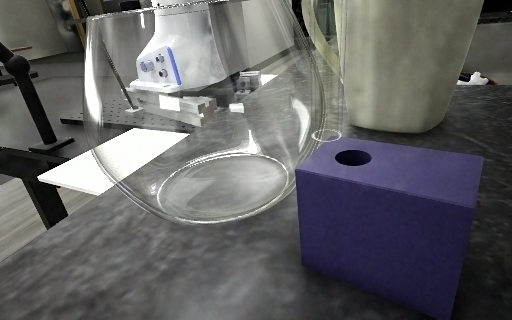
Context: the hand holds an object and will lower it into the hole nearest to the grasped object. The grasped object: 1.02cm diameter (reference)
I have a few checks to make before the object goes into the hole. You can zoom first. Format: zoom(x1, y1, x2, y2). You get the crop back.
zoom(270, 10, 430, 170)
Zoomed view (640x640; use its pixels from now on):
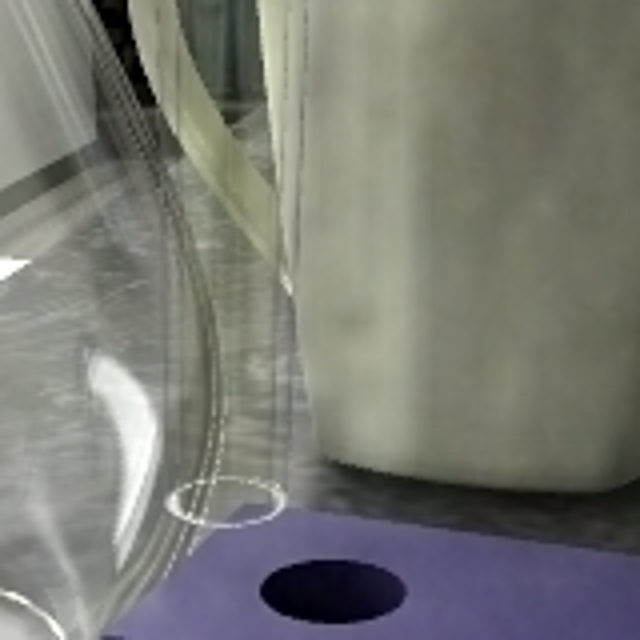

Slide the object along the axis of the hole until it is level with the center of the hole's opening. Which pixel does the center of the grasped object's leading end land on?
[227, 593]

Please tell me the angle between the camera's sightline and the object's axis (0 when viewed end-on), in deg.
64.0

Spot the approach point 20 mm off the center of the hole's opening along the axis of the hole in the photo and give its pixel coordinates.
[336, 364]

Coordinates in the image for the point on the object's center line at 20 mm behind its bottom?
[228, 265]

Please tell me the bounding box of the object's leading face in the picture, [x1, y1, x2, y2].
[164, 476, 288, 529]

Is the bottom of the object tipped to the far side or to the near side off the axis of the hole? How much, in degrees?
2.7° to the far side

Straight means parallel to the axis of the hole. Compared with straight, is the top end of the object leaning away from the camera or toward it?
Toward

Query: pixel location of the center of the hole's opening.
[332, 590]

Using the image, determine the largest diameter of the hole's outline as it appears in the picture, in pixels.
147

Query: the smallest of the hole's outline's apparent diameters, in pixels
64

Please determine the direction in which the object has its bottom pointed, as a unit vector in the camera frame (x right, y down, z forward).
[0.10, 0.86, 0.50]

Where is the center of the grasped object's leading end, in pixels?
[225, 501]

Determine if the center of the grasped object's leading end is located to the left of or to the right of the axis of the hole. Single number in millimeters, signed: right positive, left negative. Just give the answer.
-8.8
